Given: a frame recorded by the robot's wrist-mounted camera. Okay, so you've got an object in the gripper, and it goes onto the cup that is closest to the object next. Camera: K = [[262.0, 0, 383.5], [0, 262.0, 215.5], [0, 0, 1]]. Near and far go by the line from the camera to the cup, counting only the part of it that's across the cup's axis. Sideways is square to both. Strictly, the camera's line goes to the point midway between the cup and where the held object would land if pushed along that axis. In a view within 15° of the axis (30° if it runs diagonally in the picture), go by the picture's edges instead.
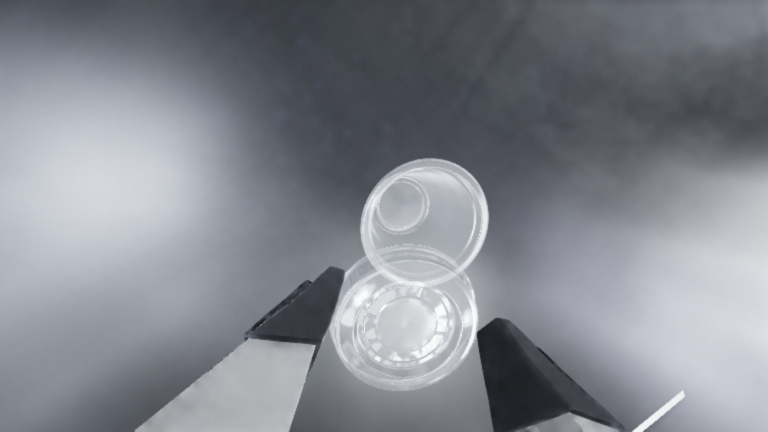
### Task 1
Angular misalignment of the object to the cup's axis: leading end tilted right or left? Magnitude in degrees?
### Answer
right, 4°
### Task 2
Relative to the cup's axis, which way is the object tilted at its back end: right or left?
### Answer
left
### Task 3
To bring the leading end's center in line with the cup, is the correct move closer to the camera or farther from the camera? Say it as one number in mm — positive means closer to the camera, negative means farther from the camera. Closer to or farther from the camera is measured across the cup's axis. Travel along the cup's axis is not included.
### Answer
17
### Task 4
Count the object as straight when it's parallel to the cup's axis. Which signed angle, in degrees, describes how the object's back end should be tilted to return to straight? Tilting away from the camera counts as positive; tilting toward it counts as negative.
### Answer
+5°
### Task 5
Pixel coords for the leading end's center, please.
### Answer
[403, 315]
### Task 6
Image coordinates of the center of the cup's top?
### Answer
[428, 227]
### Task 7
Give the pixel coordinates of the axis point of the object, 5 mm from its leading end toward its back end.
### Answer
[406, 325]
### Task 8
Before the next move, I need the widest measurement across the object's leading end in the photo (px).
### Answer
149 px
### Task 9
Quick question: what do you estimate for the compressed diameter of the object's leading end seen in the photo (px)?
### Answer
133 px
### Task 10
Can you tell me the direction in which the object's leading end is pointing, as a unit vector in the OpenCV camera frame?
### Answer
[-0.09, -0.21, 0.97]
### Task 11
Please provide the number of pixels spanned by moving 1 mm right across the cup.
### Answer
3.1
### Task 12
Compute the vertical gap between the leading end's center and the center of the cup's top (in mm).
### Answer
6 mm
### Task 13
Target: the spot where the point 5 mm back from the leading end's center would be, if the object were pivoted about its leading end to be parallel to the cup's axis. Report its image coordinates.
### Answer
[408, 325]
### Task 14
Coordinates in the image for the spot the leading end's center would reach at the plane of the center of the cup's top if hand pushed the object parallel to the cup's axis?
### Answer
[398, 304]
